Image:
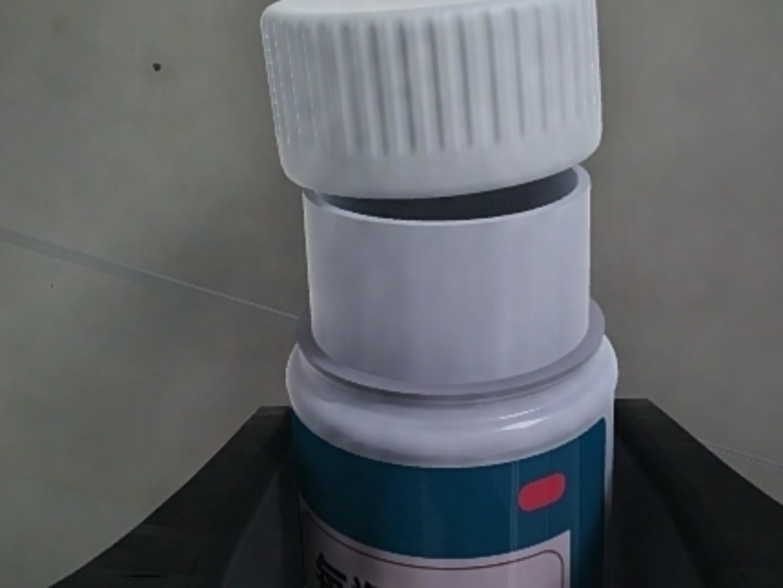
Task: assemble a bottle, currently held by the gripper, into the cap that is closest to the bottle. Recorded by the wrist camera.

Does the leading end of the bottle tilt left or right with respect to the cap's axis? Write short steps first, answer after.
Leading end at (445, 178)
50 mm back along its center line: (457, 571)
If it were straight, that would be at (483, 567)
The difference has a component of 26.4 px left
At about 8.19 px/mm, that's 26.4 / 8.19 = 3.2 mm
Its rear end leans asin(3.2 / 50) = 4° that way, so its leading end points right
Final answer: Right

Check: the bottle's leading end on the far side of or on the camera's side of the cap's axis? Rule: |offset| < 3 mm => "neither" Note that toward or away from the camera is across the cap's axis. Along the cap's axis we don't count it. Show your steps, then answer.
Leading end at (445, 178), cap at (441, 148)
Gap along the axis ≈ 2.0 mm
Pushed straight in, it lands at (444, 160)
Its miss has a component of 12.5 px towards the camera
Scale that way ≈ 2.43 px/mm
Offset = 12.5 / 2.43 = 5.1 mm
Final answer: Camera's side

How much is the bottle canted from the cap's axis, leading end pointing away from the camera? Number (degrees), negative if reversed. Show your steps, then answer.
Leading end at (445, 178)
50 mm back along its center line: (457, 571)
If it were straight, that would be at (483, 567)
The difference has a component of 2.9 px towards the camera
At about 5.68 px/mm, that's 2.9 / 5.68 = 0.5 mm
Its rear end leans asin(0.5 / 50) = 1° that way, so its leading end points away from the camera
Final answer: 1

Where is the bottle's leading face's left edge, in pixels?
(303, 183)

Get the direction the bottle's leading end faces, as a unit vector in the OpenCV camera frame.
[-0.03, -0.97, -0.25]
